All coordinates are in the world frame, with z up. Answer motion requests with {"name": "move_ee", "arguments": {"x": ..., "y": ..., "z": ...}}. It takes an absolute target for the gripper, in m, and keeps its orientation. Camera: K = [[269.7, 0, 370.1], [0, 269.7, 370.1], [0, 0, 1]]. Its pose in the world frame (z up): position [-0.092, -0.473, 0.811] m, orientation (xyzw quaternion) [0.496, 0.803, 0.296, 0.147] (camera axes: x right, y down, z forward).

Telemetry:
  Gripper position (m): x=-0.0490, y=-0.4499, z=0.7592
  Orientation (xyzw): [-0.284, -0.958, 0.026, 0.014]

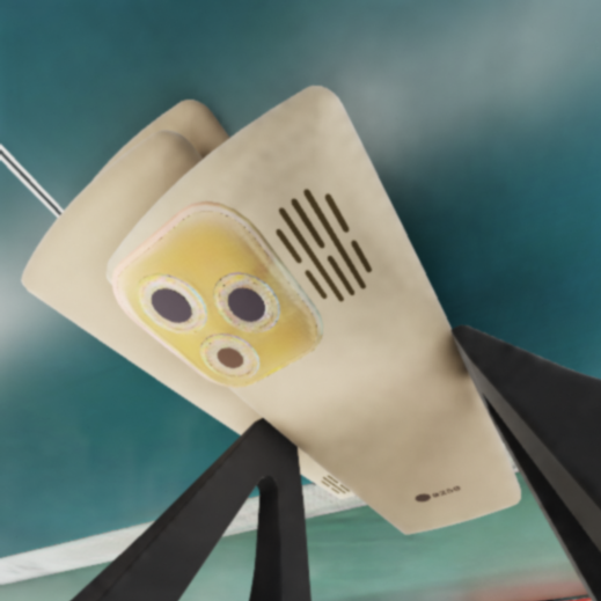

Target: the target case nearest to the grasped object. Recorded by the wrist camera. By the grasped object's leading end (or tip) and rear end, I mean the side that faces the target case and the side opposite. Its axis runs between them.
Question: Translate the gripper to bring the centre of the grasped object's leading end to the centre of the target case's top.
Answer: {"name": "move_ee", "arguments": {"x": -0.0307, "y": -0.4748, "z": 0.7512}}
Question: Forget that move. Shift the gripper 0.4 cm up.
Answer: {"name": "move_ee", "arguments": {"x": -0.0490, "y": -0.4499, "z": 0.7632}}
